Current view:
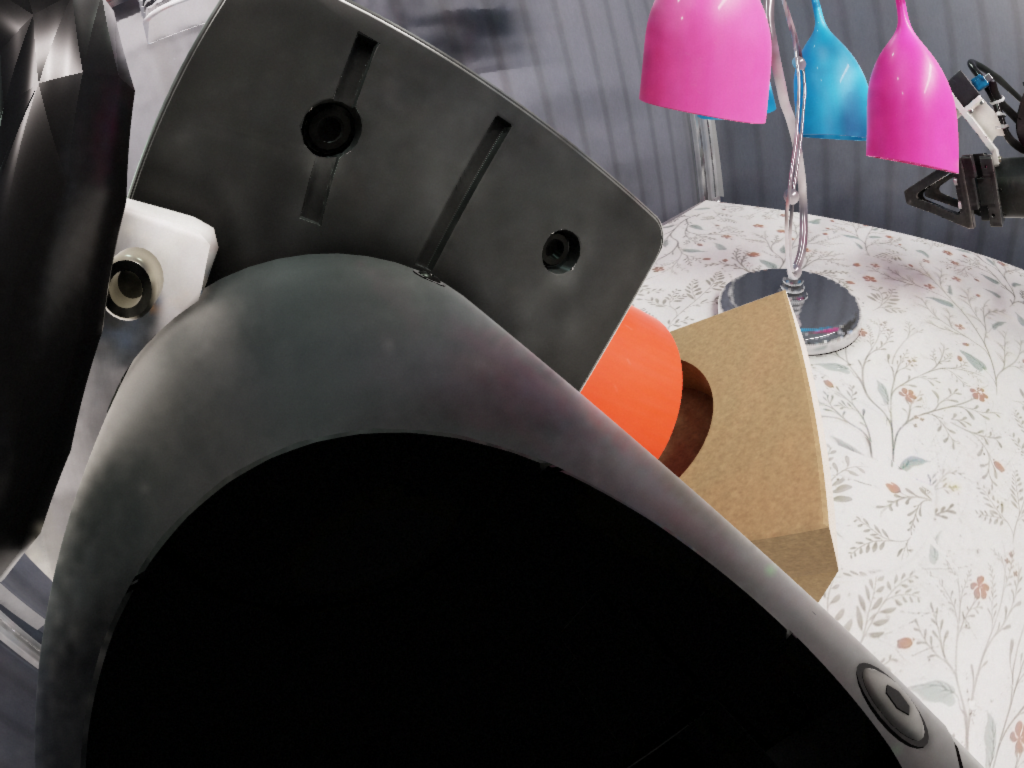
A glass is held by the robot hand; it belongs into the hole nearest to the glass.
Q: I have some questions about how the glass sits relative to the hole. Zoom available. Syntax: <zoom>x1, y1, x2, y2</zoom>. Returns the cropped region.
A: <zoom>420, 250, 800, 630</zoom>
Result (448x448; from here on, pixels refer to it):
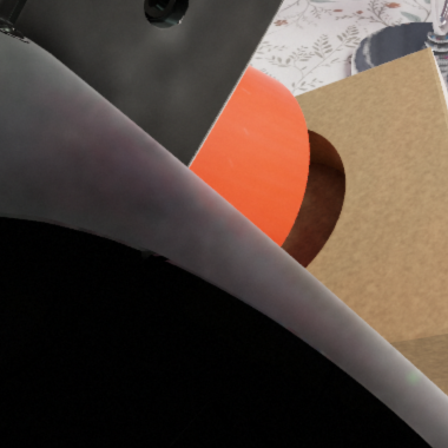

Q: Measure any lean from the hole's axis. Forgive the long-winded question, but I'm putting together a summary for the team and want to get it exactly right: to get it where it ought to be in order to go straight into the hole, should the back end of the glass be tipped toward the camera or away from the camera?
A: Away

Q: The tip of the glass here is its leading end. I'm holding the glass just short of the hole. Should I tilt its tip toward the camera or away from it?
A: Toward the camera.

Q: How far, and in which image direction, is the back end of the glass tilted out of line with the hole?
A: 21.8° to the left

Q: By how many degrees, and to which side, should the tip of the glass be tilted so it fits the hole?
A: 21.8° to the left
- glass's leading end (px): [216, 183]
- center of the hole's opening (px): [237, 212]
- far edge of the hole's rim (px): [197, 163]
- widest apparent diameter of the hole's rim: 233 px
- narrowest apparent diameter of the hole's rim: 149 px
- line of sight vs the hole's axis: 50.6°
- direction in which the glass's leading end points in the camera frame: [0.83, 0.31, 0.46]
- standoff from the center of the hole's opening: 15.8 mm
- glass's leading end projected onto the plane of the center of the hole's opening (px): [238, 210]
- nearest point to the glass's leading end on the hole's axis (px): [214, 185]
